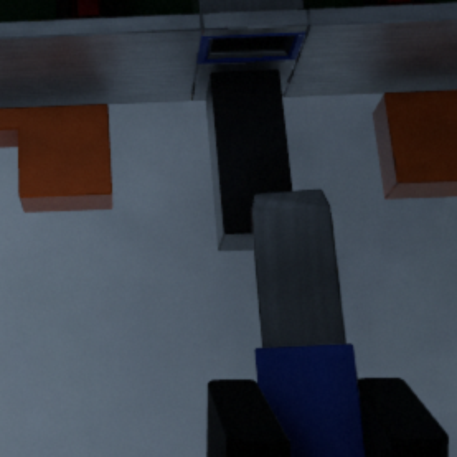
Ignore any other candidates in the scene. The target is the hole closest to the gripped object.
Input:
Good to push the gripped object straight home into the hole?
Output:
Not yet. Twist the gripped object 10 deg clockwise, as seen from its back end. Move the gripped object 3.9 mm left and 1.9 mm to the far side. Then guide it straight in.
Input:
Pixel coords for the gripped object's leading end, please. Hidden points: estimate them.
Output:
(290,196)
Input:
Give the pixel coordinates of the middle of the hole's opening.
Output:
(250,48)
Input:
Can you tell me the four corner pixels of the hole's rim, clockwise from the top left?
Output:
(212,39), (294,36), (287,57), (209,60)
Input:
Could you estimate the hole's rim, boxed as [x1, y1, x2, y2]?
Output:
[209, 36, 294, 60]
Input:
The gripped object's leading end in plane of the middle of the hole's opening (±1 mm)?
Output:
No
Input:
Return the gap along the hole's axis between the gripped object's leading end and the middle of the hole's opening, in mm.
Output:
25.3
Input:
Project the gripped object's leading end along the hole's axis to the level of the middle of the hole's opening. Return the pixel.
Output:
(274,43)
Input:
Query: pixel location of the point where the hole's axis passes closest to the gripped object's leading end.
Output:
(264,200)
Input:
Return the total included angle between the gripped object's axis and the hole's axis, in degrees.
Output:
1
